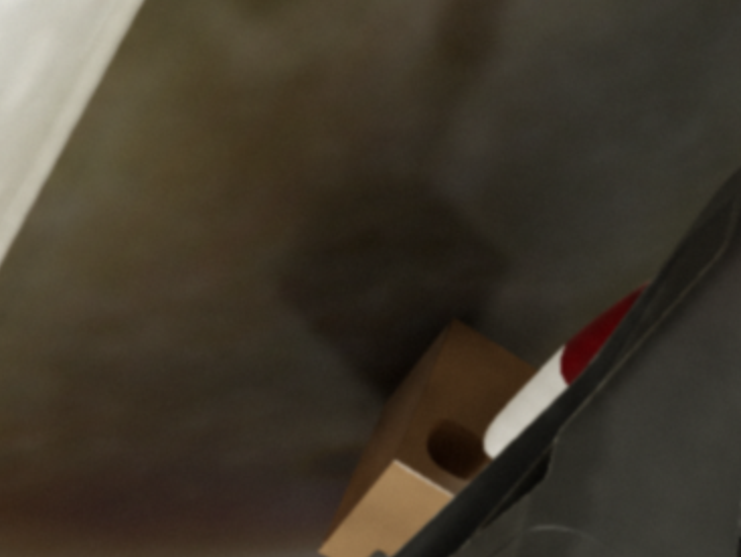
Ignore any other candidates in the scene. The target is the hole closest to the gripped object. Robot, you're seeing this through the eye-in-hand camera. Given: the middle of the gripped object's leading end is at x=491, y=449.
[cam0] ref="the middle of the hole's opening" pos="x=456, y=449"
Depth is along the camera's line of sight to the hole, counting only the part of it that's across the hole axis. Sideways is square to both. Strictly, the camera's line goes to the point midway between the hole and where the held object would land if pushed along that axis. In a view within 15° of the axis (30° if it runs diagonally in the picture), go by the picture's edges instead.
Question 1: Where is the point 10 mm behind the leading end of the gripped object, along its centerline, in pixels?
x=515, y=431

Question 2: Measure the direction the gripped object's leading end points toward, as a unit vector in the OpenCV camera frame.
[-0.51, 0.58, 0.63]

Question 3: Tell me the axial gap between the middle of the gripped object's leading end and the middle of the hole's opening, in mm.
6

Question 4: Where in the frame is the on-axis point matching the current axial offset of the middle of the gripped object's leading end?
x=470, y=434

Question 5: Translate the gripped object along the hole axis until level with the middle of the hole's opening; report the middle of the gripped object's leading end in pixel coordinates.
x=477, y=464

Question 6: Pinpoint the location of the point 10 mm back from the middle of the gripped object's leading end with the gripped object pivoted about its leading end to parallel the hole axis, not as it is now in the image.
x=515, y=422

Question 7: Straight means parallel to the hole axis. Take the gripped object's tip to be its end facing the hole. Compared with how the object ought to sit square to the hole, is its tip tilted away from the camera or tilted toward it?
Away from the camera

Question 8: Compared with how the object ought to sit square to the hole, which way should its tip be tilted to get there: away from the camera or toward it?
Toward it
